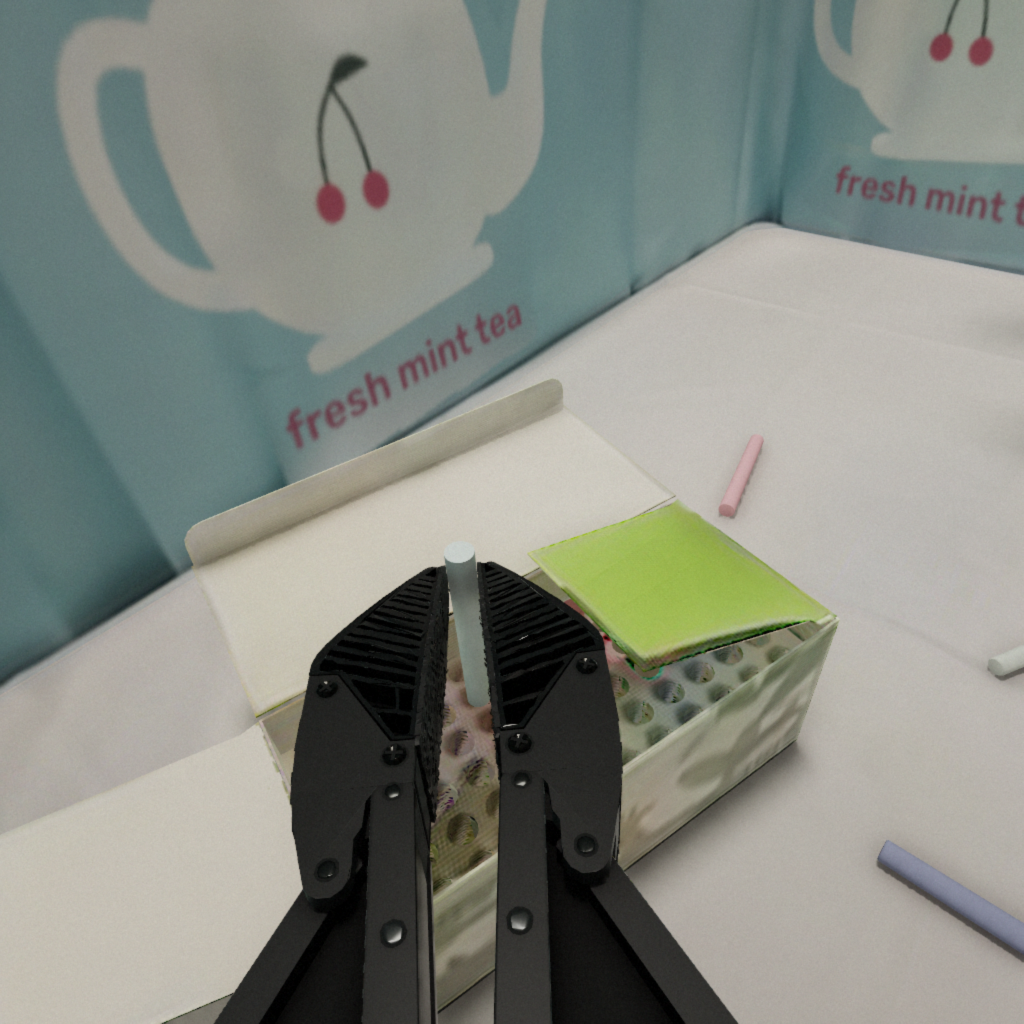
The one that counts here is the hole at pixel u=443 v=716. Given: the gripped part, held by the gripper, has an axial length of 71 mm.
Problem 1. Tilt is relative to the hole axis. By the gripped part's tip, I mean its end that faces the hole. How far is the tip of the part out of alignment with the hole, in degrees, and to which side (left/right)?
2 degrees, left
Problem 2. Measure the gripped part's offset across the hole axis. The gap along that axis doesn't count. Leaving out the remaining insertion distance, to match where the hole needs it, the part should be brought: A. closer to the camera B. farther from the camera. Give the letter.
A
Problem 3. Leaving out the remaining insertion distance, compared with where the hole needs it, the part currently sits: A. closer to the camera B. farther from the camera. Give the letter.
B
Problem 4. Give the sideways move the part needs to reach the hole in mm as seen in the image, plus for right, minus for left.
-13.0 mm
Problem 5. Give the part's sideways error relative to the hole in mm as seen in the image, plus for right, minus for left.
+13.0 mm
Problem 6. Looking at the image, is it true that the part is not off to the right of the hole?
No
